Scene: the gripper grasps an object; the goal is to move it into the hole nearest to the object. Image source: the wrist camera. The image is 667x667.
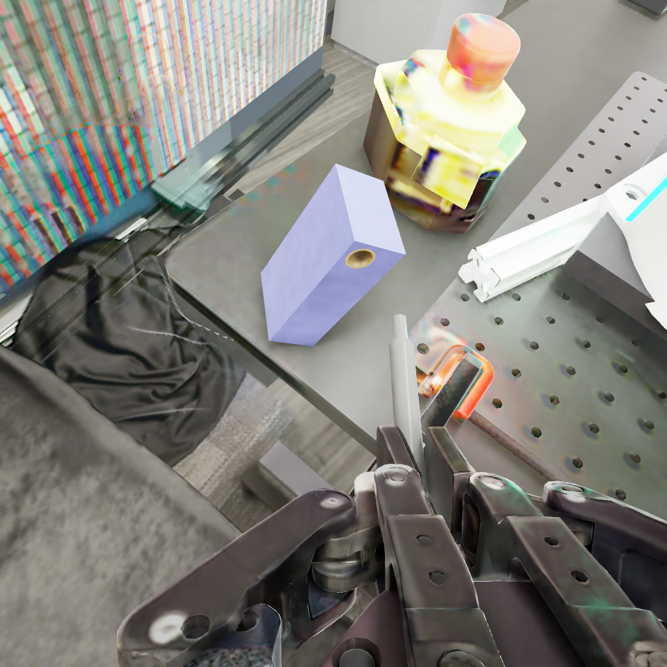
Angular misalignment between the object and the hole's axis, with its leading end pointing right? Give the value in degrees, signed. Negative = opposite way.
+9.5
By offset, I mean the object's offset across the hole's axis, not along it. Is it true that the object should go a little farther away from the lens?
No
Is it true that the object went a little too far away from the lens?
Yes
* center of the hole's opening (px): [360, 258]
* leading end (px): [398, 317]
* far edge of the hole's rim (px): [362, 266]
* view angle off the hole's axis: 53.5°
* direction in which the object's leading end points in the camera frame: [-0.01, -0.89, 0.45]
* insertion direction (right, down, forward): [-0.17, -0.86, 0.48]
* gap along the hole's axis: 32.7 mm
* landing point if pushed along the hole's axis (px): [381, 256]
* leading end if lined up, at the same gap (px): [375, 320]
